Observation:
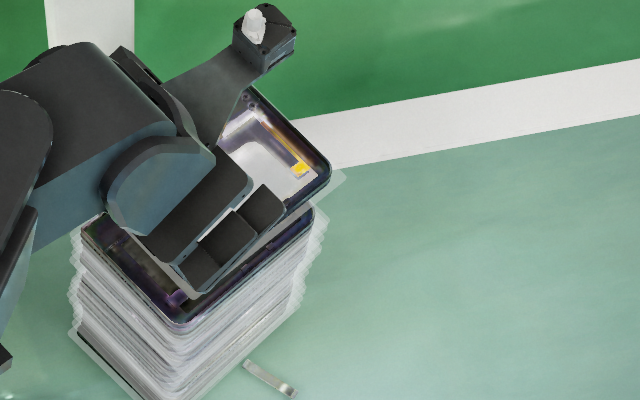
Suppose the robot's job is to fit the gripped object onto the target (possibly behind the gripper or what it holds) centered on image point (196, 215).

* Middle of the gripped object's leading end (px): (217,181)
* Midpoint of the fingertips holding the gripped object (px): (200,191)
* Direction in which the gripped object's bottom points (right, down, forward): [-0.15, 0.47, 0.87]
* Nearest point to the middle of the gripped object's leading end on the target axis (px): (197,205)
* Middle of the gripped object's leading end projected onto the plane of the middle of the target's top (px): (216,191)

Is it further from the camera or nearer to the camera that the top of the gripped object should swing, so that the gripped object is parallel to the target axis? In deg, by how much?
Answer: 0°

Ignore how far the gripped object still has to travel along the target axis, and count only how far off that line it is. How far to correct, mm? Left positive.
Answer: 10 mm

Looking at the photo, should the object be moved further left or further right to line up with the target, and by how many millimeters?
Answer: Further left, 10 mm

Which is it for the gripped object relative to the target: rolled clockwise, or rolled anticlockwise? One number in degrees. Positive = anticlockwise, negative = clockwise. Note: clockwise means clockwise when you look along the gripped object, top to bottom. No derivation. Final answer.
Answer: -1

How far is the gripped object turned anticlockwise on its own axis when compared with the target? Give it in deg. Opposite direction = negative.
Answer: -1

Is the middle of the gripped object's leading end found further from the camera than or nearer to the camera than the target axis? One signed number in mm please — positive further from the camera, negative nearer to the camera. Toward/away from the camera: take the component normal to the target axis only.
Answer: 18

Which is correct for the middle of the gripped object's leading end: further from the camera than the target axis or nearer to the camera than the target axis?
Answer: Further
